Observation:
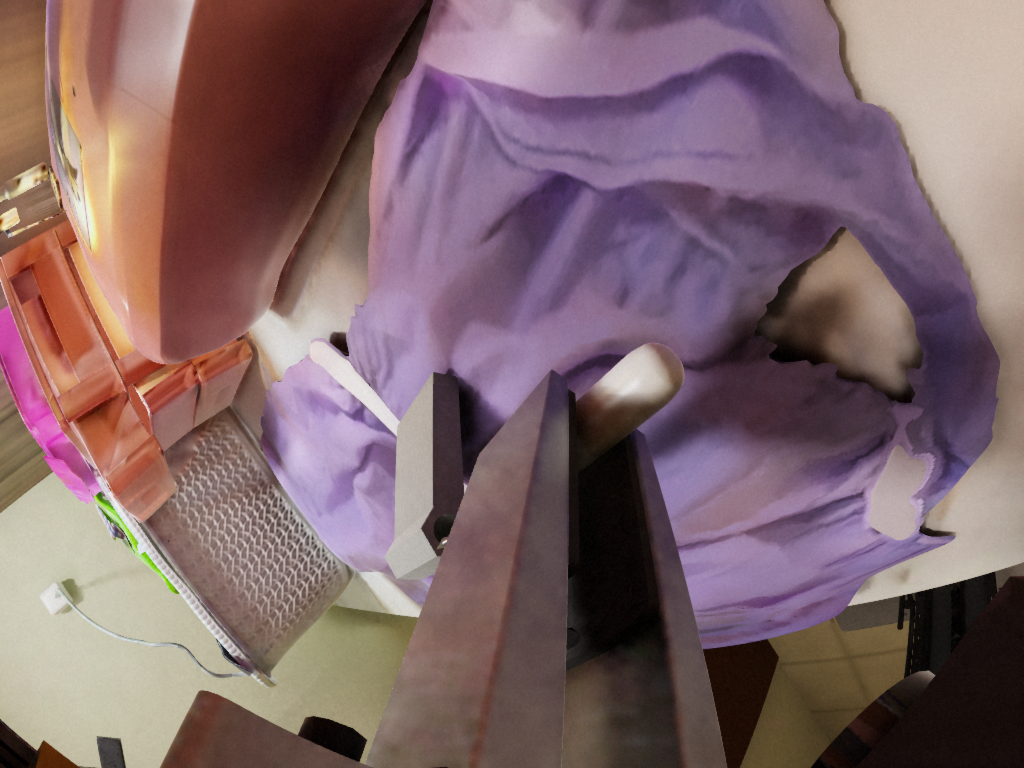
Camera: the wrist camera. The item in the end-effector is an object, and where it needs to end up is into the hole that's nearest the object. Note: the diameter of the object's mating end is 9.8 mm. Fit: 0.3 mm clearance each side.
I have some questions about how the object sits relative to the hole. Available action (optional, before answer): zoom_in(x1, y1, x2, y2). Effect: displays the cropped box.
zoom_in(390, 490, 500, 600)
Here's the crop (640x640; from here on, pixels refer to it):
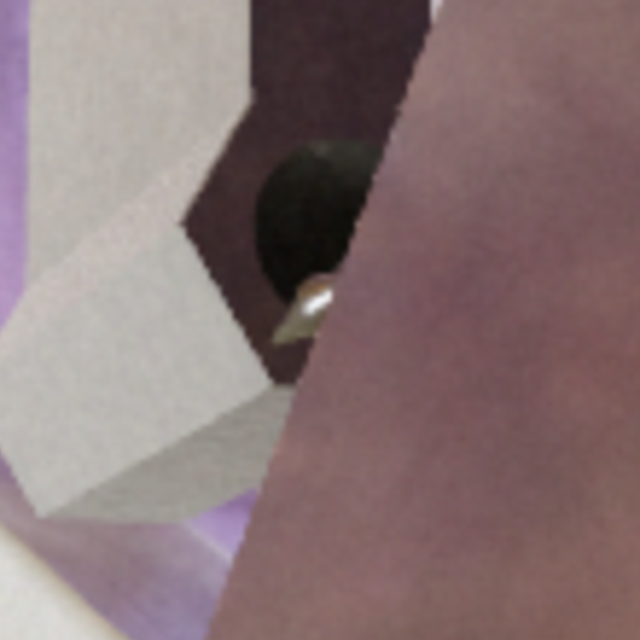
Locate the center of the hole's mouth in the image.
[351, 237]
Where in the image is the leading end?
[274, 341]
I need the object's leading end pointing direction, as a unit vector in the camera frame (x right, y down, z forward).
[-0.53, 0.57, 0.62]
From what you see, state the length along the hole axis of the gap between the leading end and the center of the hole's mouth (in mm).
2.8 mm
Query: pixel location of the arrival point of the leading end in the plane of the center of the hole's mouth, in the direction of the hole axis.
[255, 353]
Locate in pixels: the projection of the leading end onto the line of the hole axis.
[371, 223]
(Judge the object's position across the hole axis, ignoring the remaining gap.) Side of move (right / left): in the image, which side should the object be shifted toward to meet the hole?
Right
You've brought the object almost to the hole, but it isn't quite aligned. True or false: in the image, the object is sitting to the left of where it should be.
True
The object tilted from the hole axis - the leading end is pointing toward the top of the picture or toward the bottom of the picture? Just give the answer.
down
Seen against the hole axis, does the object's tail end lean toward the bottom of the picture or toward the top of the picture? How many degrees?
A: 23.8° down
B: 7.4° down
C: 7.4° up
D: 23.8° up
C
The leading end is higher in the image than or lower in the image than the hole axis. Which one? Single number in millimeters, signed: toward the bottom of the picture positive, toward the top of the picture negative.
6.8
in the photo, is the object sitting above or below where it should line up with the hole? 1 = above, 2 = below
2
